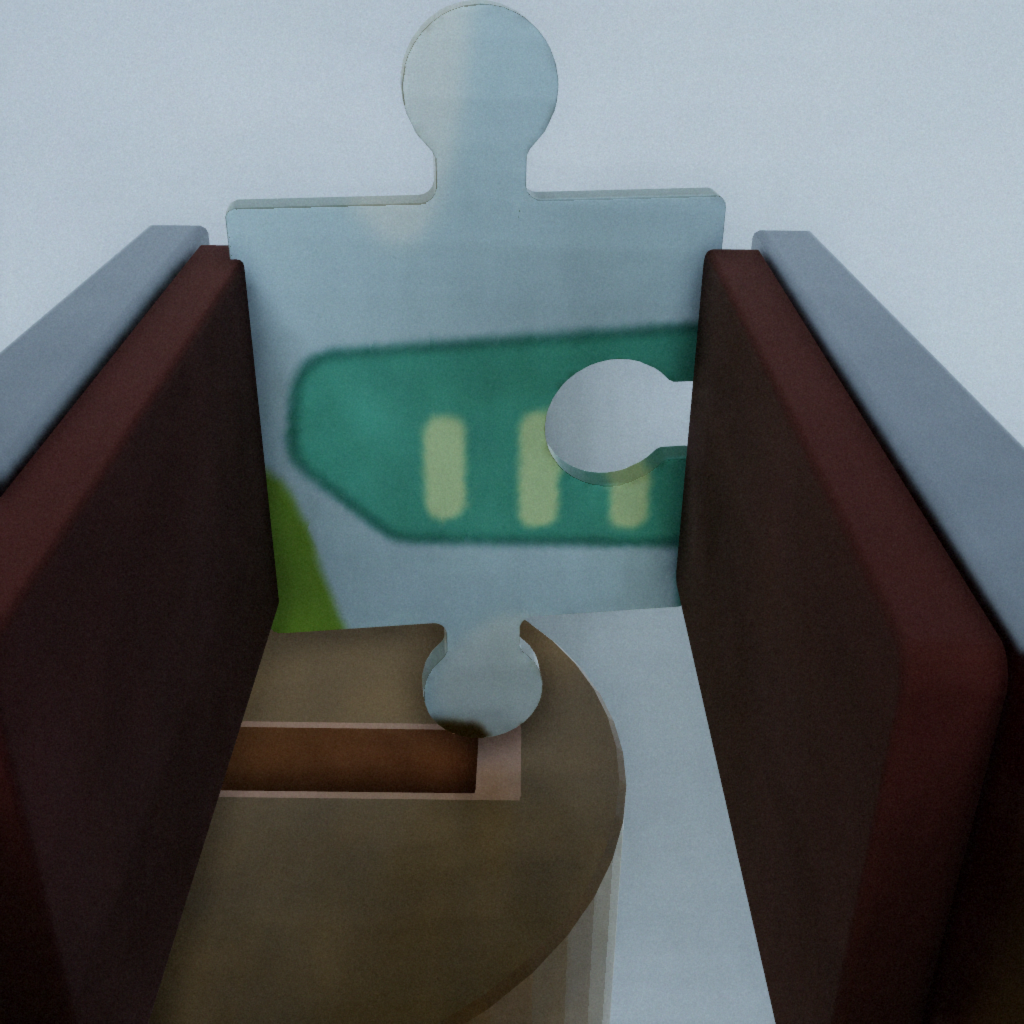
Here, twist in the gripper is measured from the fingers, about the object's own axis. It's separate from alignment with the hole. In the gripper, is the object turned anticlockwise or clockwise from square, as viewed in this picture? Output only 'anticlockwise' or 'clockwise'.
anticlockwise
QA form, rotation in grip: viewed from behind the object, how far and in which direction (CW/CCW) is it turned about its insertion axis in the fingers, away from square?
7° CCW
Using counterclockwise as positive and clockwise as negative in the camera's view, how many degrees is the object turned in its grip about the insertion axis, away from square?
+7°
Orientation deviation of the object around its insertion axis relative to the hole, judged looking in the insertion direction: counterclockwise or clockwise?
counterclockwise
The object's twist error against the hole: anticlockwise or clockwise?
The twist error is anticlockwise.
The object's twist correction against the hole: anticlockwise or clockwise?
The twist correction is clockwise.
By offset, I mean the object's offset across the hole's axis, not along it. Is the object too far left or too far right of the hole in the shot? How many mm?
Right, 17 mm
